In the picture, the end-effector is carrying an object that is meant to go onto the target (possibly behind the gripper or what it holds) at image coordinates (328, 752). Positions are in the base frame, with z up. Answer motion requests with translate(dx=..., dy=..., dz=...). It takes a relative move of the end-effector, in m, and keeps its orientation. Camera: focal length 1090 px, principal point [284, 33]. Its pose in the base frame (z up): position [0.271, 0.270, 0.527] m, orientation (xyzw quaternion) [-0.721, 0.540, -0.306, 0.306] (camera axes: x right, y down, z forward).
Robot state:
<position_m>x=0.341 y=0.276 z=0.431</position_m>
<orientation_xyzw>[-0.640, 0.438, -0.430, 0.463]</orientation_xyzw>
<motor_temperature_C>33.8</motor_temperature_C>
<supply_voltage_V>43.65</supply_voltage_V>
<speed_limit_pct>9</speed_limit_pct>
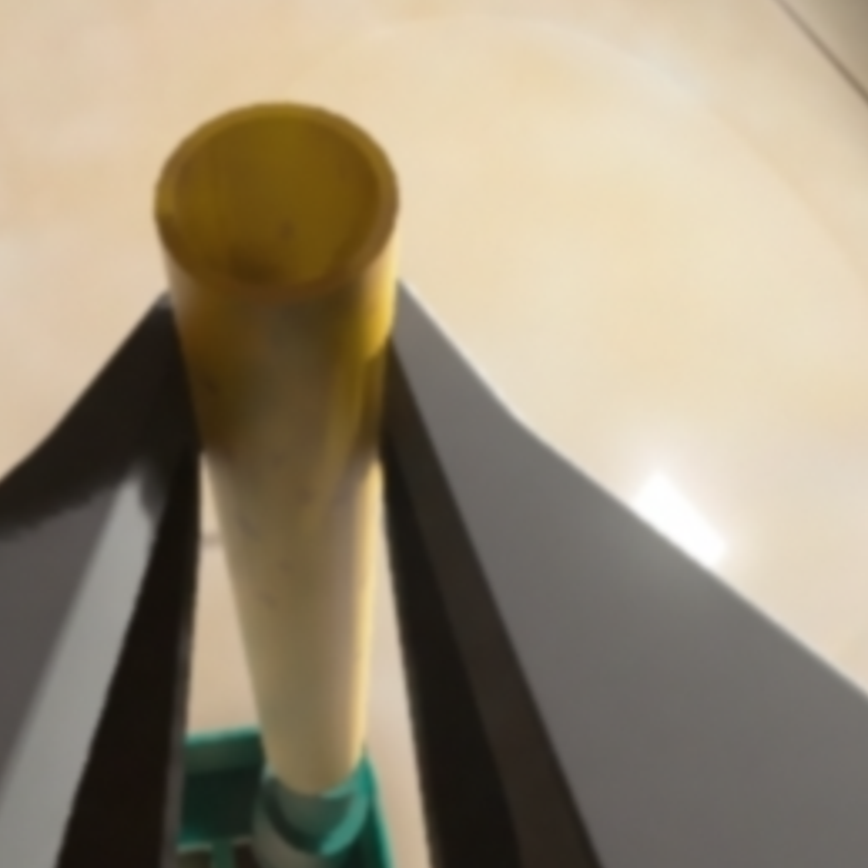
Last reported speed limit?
9%

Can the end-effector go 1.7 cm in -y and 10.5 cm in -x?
translate(dx=-0.105, dy=-0.017, dz=0.000)

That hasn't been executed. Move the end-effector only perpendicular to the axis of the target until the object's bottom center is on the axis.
translate(dx=0.001, dy=-0.004, dz=0.000)
